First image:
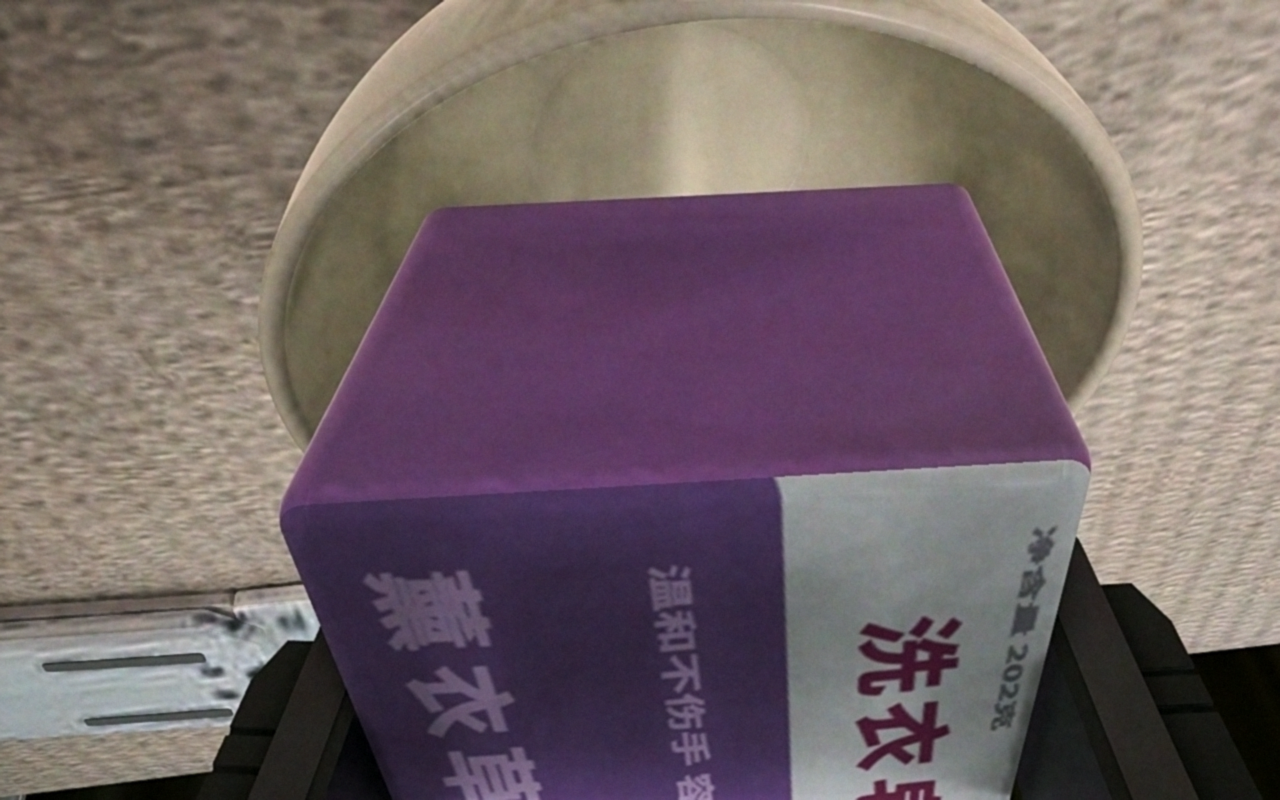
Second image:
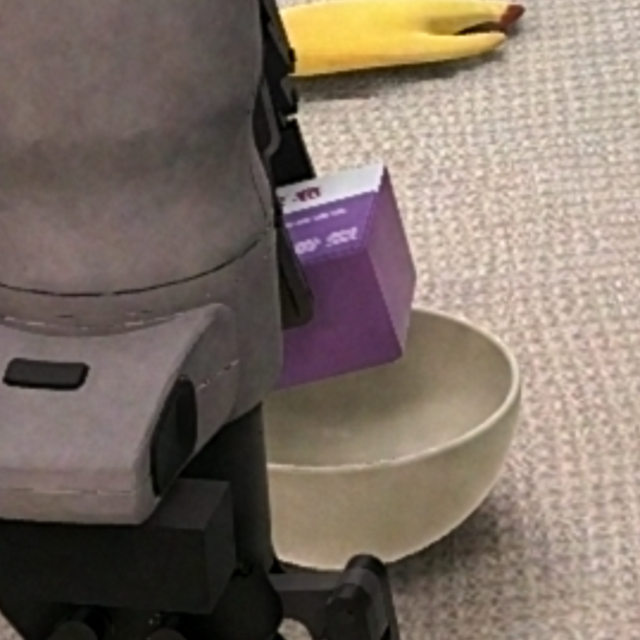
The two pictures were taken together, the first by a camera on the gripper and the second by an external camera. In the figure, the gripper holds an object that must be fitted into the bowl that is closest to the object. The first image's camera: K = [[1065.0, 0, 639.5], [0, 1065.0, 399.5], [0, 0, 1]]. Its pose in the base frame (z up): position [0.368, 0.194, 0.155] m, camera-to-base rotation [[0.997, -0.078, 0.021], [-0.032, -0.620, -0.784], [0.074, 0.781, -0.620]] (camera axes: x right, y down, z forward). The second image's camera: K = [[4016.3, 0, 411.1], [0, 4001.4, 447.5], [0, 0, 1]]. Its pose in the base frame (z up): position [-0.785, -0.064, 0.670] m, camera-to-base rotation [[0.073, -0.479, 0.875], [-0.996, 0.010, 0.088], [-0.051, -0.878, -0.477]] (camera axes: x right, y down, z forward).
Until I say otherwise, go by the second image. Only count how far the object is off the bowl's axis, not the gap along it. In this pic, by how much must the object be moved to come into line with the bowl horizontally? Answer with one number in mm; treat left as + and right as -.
-8.2 mm

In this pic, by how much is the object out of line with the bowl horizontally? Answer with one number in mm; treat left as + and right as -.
+8.2 mm

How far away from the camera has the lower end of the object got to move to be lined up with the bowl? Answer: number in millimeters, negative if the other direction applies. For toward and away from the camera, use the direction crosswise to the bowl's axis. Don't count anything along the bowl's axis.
0.2

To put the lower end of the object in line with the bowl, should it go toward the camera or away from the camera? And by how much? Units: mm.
Away, 0.2 mm

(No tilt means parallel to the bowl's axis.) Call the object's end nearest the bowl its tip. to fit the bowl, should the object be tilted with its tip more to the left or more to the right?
left

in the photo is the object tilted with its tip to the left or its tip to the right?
right

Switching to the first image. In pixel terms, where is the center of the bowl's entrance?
[703, 385]

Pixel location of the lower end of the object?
[707, 434]

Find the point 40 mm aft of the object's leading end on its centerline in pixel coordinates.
[745, 692]

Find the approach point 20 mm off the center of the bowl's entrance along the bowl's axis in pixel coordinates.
[720, 503]

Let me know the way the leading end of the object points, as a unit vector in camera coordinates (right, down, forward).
[-0.04, -0.61, 0.79]

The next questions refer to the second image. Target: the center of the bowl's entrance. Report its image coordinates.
[337, 381]

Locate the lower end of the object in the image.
[310, 343]

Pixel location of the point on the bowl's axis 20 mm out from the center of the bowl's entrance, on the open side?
[334, 327]

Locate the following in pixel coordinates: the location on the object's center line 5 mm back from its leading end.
[305, 330]

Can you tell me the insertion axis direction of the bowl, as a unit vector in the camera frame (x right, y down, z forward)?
[0.05, 0.88, 0.48]

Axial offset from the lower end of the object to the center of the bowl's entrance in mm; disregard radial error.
14.6 mm

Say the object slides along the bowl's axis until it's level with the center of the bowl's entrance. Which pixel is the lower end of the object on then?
[312, 383]

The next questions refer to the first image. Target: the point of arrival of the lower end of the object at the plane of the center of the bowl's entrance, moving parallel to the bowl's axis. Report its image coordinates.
[695, 348]
